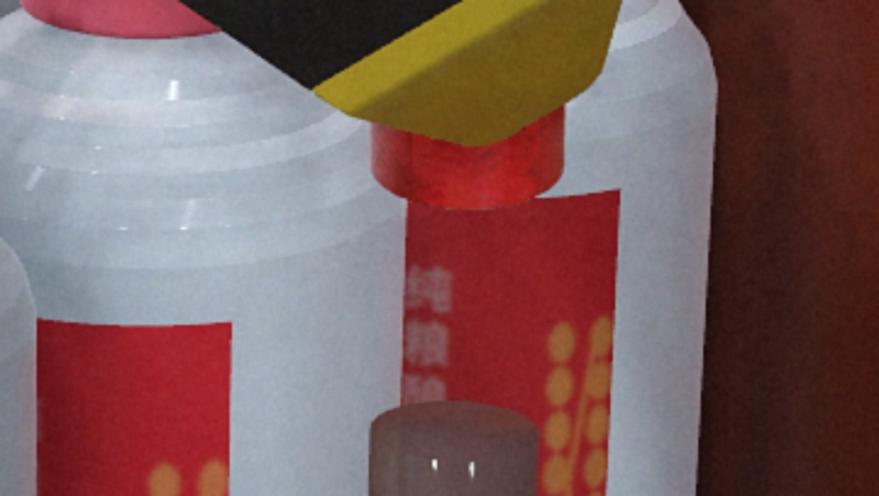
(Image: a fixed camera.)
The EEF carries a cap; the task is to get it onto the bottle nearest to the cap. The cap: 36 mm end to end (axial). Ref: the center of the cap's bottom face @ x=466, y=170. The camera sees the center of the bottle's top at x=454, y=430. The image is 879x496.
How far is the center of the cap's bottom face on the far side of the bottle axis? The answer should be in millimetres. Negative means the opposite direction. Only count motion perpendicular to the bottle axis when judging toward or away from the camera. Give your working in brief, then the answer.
Lower end at x=466, y=170, bottle at x=454, y=430
Gap along the axis ≈ 29.6 mm
Pushed straight on, it lands at x=457, y=429
Its miss has a component of 1.0 px farther from the camera
Scale that way ≈ 3.31 px/mm
Offset = 1.0 / 3.31 = 0.3 mm
=> 0.3

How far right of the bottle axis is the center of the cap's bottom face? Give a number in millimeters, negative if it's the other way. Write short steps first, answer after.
Lower end at x=466, y=170, bottle at x=454, y=430
Gap along the axis ≈ 29.6 mm
Pushed straight on, it lands at x=457, y=429
Its miss has a component of 3.5 px right
Scale that way ≈ 9.19 px/mm
Offset = 3.5 / 9.19 = 0.4 mm
=> 0.4

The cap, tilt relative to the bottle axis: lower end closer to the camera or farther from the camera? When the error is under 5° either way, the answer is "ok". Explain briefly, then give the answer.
If it were straight, the cap would be seen about 72° from end-on
It's seen about 64° from end-on
Its back end leans 72 - 64 = 8° closer to the camera, so its lower end points farther from the camera
=> farther
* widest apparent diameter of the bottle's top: 169 px
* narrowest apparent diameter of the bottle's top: 60 px
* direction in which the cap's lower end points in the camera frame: [-0.01, 0.89, 0.45]
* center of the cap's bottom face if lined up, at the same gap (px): x=463, y=171
